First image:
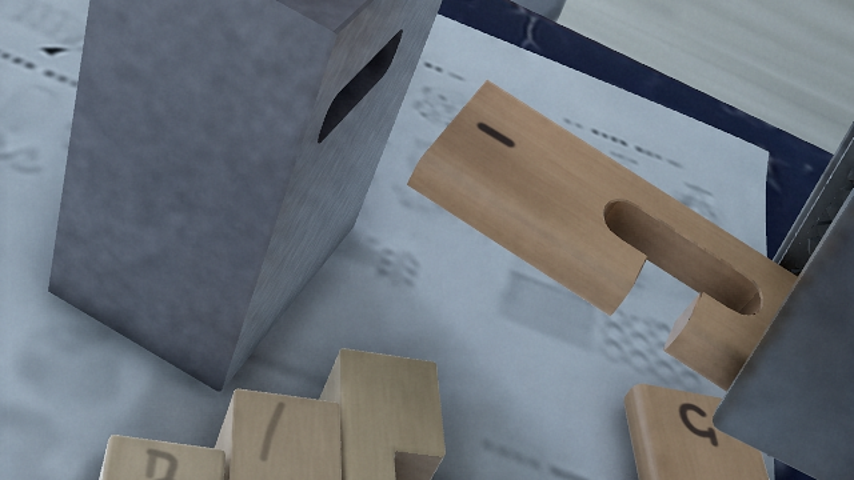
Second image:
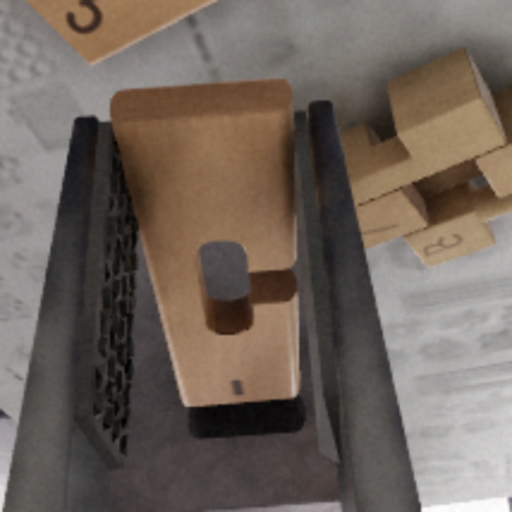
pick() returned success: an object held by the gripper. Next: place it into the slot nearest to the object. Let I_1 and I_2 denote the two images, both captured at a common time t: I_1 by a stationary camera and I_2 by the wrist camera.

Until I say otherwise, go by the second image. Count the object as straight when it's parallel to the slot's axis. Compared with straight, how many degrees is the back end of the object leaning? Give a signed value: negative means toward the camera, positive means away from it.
+3°
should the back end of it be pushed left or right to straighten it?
left
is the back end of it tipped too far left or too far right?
right
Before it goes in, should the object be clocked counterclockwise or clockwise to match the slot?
clockwise
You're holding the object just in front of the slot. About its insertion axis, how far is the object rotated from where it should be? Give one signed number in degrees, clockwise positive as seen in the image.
-2°
